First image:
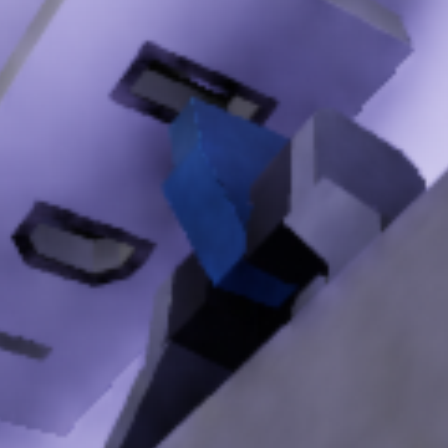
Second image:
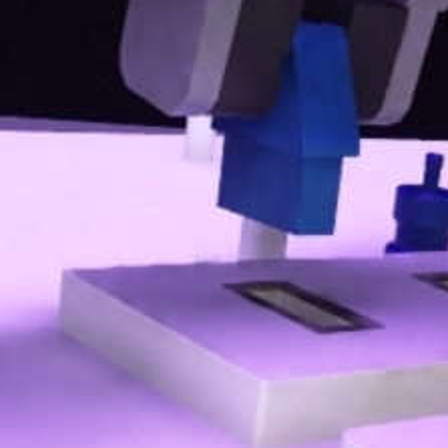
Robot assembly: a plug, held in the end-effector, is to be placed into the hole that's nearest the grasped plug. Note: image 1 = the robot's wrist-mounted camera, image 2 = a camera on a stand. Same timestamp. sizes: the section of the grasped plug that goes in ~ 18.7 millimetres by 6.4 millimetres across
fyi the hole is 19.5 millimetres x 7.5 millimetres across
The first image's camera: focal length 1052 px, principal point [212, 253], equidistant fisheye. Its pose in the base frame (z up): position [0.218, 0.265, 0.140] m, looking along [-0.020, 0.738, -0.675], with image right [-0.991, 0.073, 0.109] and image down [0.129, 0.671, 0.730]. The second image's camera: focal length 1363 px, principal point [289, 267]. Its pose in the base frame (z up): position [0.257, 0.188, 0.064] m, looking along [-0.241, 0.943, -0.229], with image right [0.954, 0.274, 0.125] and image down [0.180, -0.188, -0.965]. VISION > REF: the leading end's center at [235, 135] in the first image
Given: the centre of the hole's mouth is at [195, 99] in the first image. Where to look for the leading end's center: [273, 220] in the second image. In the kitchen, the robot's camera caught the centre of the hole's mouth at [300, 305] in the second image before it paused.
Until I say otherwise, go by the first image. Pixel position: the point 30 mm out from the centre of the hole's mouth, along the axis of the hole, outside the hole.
[217, 242]
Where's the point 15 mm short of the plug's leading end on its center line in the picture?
[251, 210]
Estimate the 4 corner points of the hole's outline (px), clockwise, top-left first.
[153, 57], [261, 106], [234, 139], [127, 93]
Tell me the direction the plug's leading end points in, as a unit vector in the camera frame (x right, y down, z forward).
[-0.12, -0.73, 0.67]
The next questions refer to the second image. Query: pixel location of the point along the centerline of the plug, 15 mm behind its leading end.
[286, 110]
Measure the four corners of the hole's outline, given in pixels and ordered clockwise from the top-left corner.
[238, 287], [280, 285], [365, 323], [322, 327]
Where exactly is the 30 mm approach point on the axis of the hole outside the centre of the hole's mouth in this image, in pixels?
[328, 89]
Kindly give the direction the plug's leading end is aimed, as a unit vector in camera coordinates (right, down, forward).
[-0.11, 0.97, 0.22]
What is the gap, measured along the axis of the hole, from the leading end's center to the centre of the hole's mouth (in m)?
0.012
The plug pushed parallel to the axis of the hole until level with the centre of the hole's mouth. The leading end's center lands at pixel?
[263, 301]
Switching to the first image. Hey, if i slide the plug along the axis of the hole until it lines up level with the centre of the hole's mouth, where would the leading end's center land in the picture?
[225, 85]
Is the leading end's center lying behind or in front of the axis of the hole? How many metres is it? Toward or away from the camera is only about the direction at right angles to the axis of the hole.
0.002 m in front
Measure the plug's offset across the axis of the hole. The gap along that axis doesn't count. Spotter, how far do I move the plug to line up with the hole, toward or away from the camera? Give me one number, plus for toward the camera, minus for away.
-2 mm
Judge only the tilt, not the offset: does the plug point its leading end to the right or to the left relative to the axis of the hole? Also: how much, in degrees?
1° left
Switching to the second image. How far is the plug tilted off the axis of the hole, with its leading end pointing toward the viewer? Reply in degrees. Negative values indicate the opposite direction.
1
